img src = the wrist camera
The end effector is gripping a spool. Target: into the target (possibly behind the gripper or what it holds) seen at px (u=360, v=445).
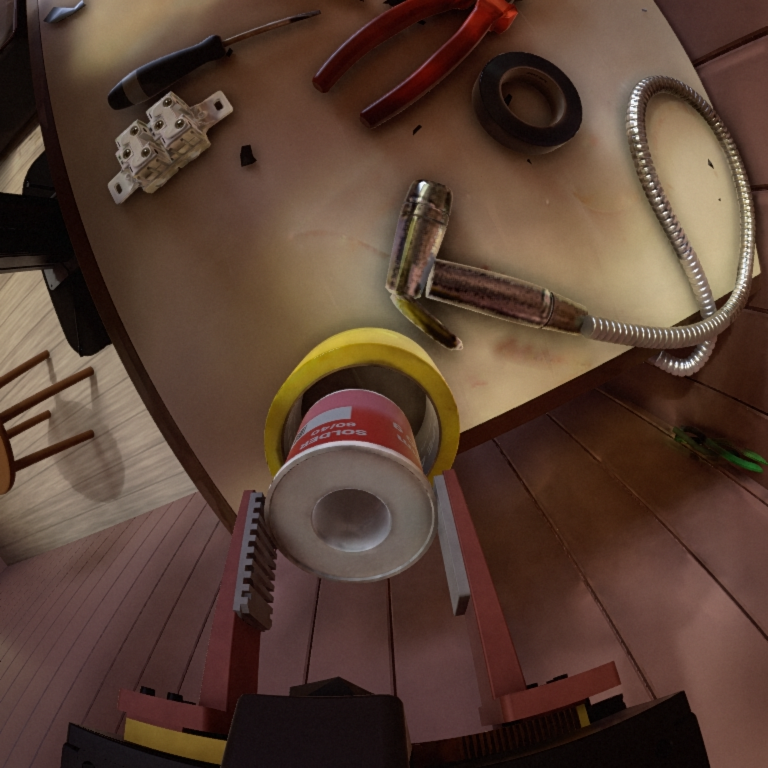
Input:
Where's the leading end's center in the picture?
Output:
(355, 443)

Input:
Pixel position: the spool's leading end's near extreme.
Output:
(360, 389)

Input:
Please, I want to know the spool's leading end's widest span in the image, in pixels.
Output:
114

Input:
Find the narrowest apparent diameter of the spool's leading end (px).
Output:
102

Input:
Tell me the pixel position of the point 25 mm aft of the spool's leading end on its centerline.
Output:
(353, 471)

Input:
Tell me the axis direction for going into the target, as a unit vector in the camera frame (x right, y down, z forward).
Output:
[-0.02, -0.29, 0.96]

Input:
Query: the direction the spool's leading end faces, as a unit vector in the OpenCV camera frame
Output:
[-0.04, -0.29, 0.96]

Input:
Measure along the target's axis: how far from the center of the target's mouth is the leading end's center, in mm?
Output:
14 mm

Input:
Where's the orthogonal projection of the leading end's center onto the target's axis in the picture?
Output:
(359, 459)

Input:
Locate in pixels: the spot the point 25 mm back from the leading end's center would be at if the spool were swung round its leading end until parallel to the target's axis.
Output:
(352, 471)

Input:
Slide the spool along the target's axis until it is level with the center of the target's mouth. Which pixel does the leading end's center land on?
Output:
(356, 430)

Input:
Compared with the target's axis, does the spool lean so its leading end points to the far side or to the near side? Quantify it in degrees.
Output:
0.0 deg

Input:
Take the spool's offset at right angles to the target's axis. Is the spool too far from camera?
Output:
No

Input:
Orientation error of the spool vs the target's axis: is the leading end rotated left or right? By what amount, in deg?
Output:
1.2 deg left

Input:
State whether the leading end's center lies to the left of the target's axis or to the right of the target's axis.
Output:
Left

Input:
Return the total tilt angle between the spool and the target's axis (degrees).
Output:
1.2
